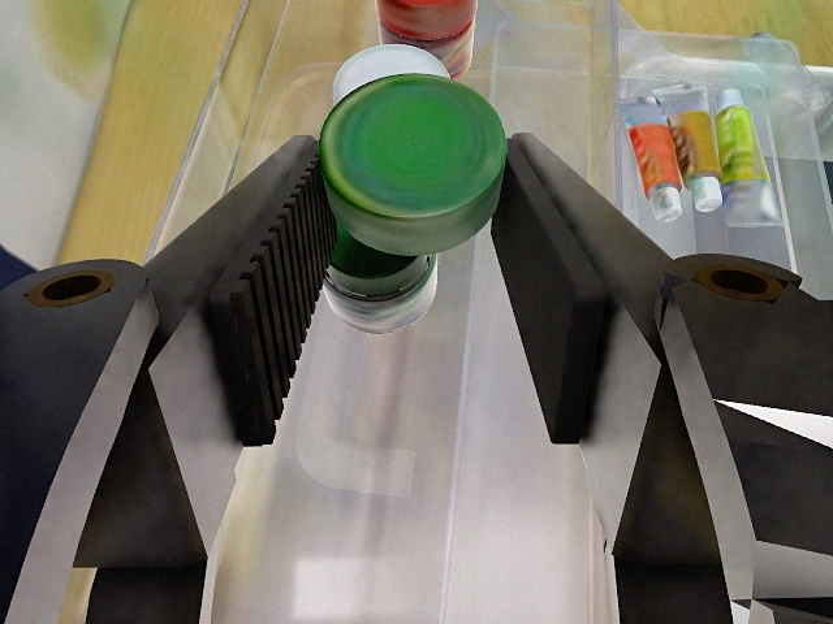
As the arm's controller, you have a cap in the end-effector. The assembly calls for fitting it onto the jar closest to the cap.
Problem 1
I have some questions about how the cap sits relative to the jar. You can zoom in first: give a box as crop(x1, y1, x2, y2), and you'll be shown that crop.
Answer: crop(260, 0, 680, 420)
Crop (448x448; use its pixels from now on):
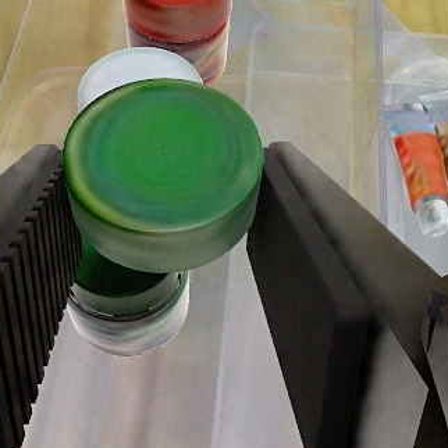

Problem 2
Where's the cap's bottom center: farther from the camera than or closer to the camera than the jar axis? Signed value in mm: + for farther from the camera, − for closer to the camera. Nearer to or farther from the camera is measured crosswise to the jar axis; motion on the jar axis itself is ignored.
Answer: -10

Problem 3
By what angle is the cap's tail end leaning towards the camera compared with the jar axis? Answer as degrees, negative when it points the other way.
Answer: -0.8
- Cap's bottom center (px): [163, 194]
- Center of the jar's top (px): [119, 244]
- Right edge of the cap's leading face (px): [255, 185]
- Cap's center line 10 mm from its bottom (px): [162, 155]
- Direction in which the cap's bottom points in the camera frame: [0.02, 0.43, 0.90]

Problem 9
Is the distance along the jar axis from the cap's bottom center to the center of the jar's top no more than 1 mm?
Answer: No
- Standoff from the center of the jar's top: 29 mm
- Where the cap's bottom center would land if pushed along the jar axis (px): [167, 276]
